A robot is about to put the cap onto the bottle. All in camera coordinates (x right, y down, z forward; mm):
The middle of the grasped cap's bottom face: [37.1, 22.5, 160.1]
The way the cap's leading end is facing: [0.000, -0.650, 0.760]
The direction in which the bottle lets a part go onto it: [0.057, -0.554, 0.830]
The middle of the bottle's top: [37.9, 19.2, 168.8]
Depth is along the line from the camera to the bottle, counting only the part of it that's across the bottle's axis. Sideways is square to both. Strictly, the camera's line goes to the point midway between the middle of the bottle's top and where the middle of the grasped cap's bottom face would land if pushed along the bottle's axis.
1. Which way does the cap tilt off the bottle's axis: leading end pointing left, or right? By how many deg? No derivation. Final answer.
left, 1°

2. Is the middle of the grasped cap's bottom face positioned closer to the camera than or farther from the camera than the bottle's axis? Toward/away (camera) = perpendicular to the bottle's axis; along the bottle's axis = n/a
closer

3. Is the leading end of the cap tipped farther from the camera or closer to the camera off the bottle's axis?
closer
